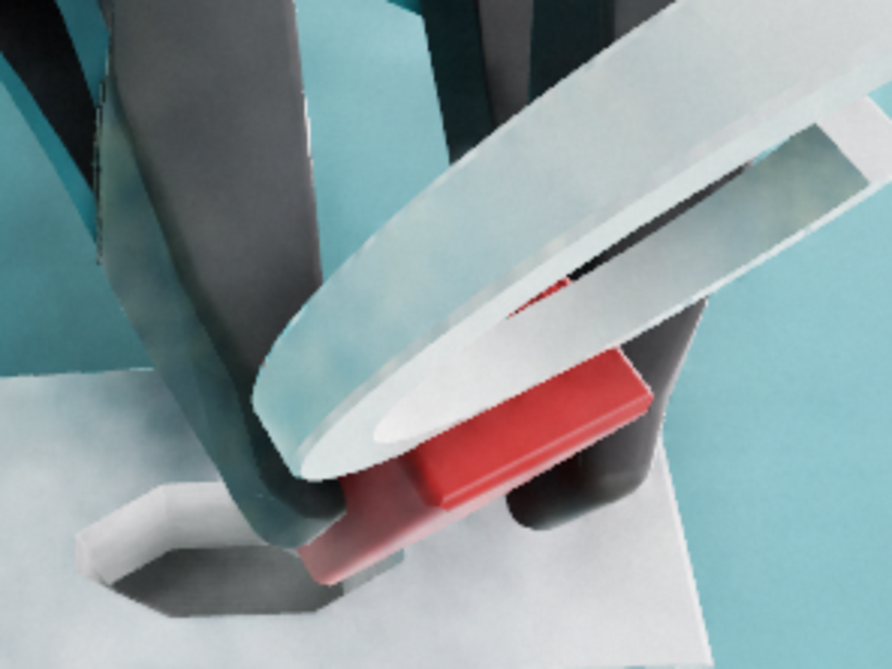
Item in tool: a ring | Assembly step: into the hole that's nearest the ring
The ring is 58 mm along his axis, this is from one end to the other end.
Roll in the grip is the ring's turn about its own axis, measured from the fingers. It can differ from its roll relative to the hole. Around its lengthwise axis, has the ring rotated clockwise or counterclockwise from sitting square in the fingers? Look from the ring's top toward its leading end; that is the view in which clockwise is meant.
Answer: Counterclockwise

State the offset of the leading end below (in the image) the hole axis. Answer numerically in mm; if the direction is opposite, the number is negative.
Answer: -2.8

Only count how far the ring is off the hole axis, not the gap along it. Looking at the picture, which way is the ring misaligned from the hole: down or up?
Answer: Up

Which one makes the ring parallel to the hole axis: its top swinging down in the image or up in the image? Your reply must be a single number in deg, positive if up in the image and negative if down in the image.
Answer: 0

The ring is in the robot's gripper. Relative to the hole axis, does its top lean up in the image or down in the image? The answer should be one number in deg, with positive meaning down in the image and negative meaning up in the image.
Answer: 0

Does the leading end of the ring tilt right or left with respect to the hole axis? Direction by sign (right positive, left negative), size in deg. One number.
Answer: -5

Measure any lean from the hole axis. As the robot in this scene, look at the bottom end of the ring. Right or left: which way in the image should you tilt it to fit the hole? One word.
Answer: right

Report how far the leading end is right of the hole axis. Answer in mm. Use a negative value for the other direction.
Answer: 9.6

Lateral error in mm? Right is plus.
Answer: 9.6 mm

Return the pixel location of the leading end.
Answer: (356, 493)

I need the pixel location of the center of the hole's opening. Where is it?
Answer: (235, 546)

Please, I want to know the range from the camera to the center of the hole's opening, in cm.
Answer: 8.5 cm

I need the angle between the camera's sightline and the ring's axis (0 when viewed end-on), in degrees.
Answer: 20

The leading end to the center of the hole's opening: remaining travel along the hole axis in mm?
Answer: Hard to tell when looking along the axis: probably 0 to 11 mm. A look from the side would settle it.

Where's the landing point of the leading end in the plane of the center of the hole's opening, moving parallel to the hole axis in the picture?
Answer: (342, 513)

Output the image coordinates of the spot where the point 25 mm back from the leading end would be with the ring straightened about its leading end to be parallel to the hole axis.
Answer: (429, 391)

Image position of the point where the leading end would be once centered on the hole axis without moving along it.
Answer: (239, 530)
